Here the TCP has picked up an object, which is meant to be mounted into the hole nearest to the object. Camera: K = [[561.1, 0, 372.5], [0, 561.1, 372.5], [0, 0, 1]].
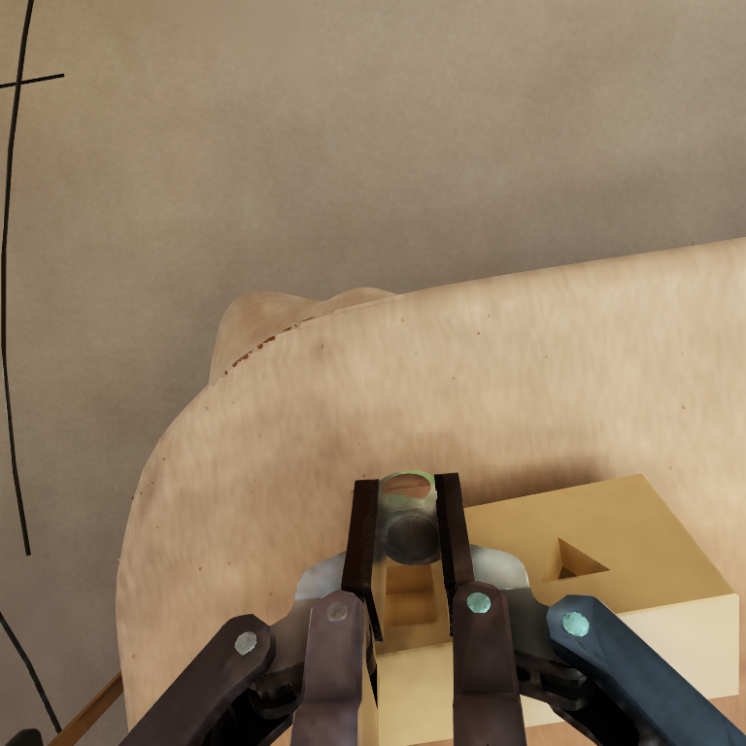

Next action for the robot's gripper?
Move the object 10 mm to the left. Then guide it straight in.
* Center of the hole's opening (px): (396, 594)
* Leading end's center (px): (417, 543)
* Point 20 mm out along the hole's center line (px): (380, 540)
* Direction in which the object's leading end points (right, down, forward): [0.22, 0.90, 0.37]
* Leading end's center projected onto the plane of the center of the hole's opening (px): (428, 582)
